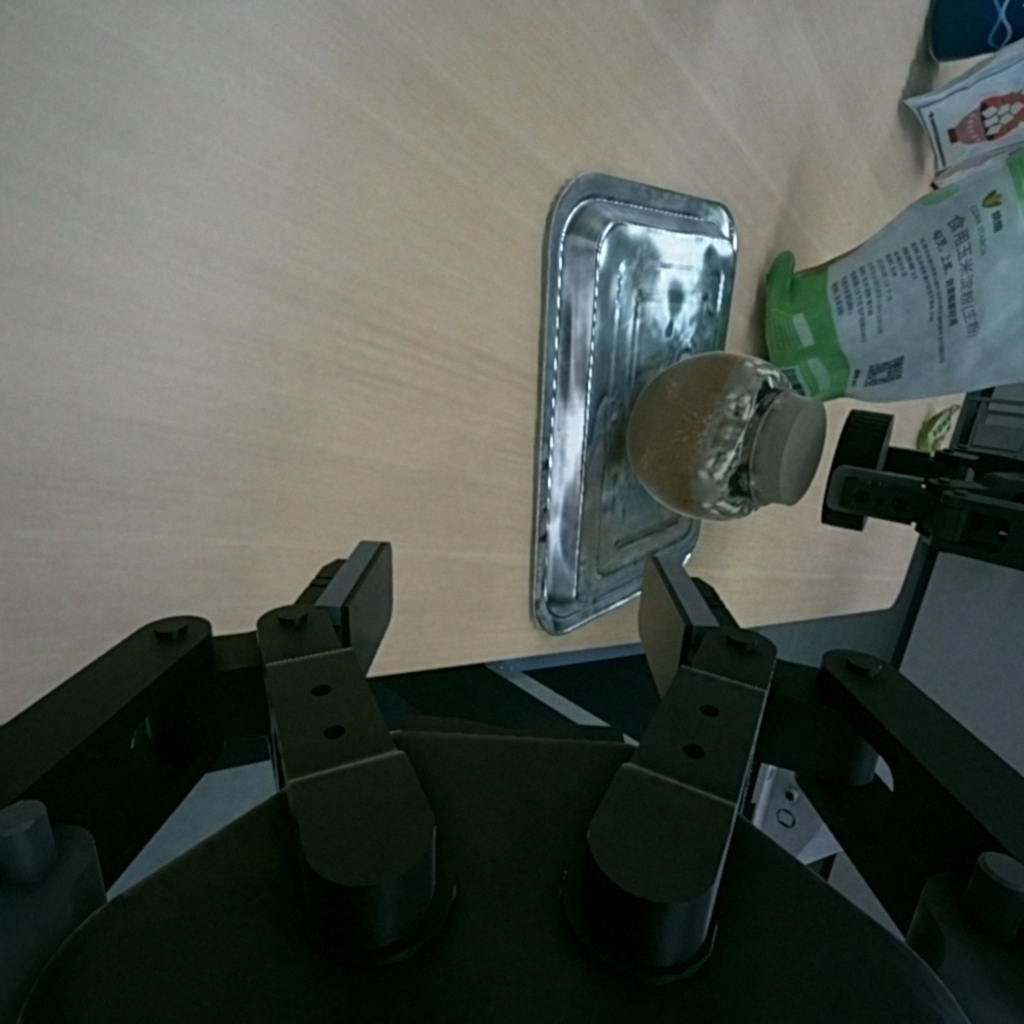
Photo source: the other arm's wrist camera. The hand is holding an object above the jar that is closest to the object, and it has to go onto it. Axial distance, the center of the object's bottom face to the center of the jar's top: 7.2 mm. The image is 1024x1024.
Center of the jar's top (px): (804, 453)
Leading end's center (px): (837, 467)
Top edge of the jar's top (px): (818, 399)
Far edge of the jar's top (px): (821, 457)
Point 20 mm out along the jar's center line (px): (845, 461)
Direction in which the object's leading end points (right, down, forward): [-0.82, -0.23, 0.53]
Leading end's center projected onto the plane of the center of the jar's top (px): (823, 464)
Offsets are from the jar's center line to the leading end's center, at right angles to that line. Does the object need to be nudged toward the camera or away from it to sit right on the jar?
Toward it
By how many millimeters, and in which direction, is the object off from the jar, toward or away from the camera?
34 mm away from the camera
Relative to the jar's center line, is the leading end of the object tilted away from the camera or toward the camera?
Toward
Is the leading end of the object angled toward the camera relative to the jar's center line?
Yes
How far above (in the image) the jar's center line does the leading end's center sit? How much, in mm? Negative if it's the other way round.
-4
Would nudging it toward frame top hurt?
No
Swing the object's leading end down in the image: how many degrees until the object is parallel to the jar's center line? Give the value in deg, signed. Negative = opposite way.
-1.0
